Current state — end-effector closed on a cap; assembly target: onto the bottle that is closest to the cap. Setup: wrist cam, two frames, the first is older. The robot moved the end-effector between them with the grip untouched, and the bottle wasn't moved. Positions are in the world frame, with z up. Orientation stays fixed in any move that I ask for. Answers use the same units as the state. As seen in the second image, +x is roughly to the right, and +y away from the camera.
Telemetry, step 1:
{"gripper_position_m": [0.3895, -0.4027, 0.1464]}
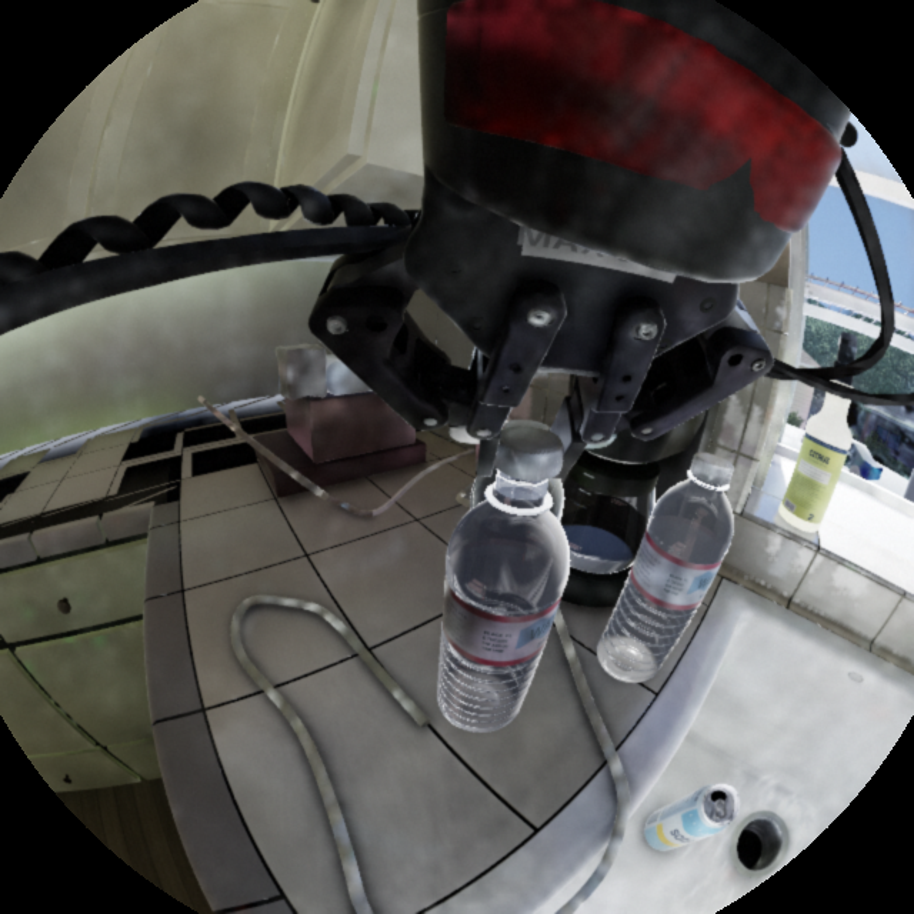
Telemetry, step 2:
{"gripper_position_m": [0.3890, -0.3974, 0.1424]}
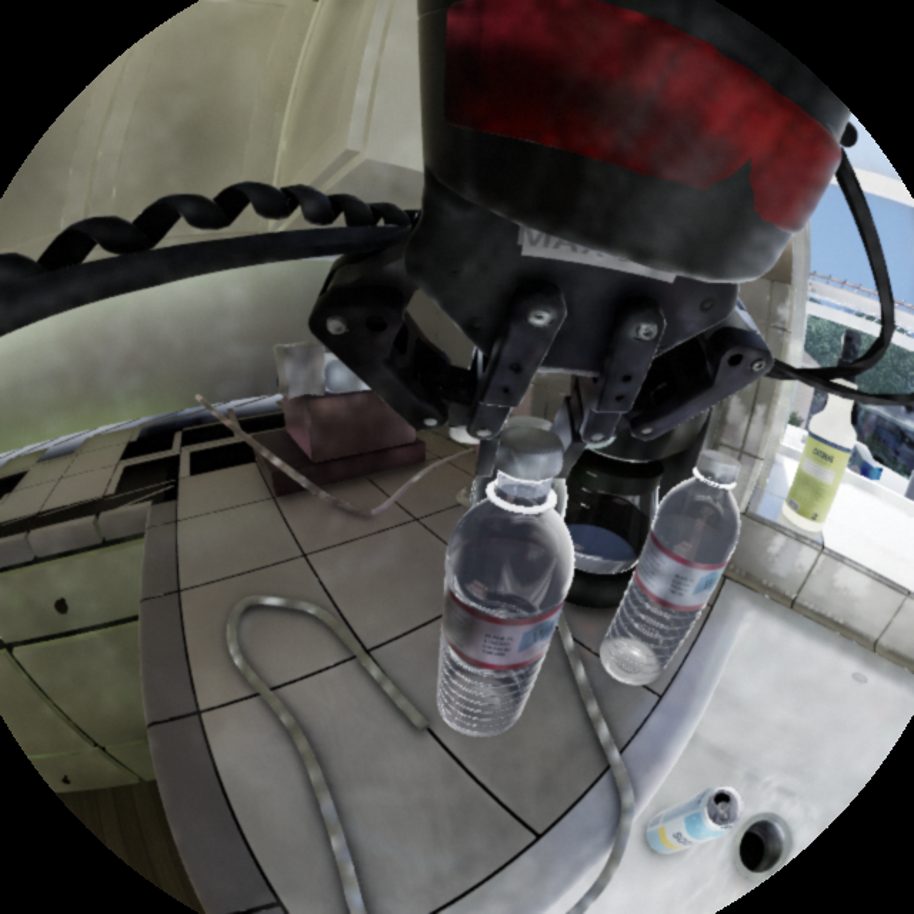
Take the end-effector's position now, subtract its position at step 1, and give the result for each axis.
[-0.0005, 0.0053, -0.0040]
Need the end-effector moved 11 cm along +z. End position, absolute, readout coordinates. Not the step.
[0.3890, -0.3974, 0.2524]
